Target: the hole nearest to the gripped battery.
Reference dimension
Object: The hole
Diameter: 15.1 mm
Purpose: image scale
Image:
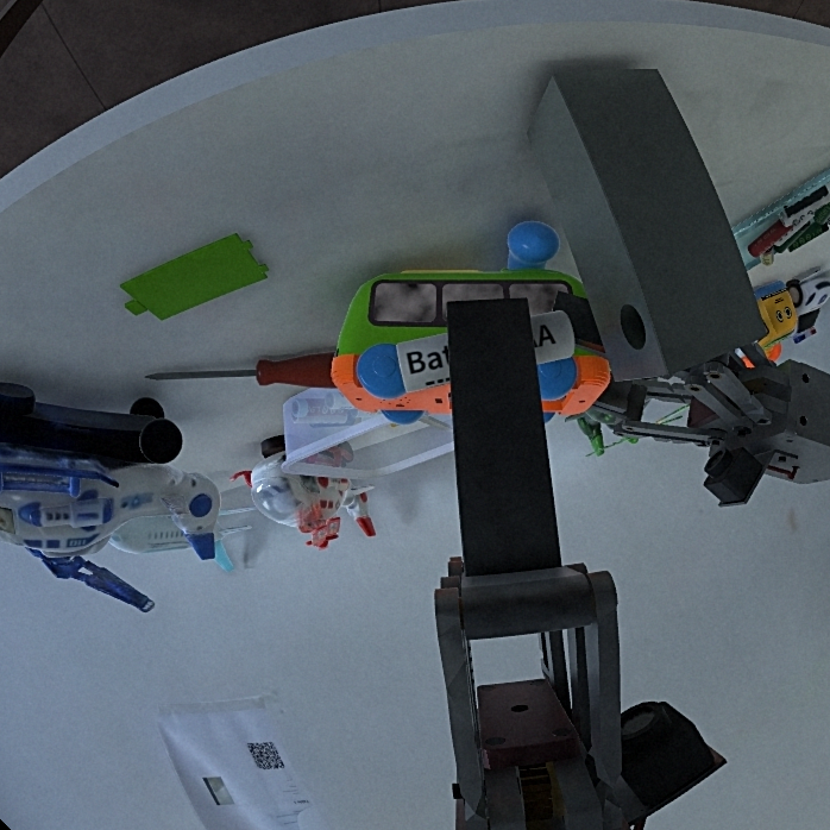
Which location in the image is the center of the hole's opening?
x=632, y=327
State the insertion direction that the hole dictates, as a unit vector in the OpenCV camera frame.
[0.93, -0.30, 0.20]
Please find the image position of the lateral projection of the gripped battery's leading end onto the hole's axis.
x=571, y=346
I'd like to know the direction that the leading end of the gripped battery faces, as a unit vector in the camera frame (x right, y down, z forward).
[0.96, -0.21, 0.17]
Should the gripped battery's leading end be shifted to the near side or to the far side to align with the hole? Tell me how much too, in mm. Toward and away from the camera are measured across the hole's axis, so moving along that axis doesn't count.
Far side, 2.7 mm
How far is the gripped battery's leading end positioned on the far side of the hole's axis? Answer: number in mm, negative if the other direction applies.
-2.7
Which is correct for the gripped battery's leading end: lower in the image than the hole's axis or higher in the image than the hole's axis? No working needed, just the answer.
Higher
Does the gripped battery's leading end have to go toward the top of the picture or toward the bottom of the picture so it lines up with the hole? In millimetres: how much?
Down, 4.1 mm
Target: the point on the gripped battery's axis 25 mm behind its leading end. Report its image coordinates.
x=487, y=349
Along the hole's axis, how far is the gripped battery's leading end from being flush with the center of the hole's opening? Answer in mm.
21.7 mm
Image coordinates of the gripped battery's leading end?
x=570, y=332
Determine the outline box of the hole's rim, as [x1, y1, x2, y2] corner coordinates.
[620, 304, 645, 350]
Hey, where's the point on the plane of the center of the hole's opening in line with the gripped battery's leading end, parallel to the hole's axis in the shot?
x=632, y=313
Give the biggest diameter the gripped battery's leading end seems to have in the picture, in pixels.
46 px
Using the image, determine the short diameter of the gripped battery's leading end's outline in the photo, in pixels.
14 px
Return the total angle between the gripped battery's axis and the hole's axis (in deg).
6 degrees
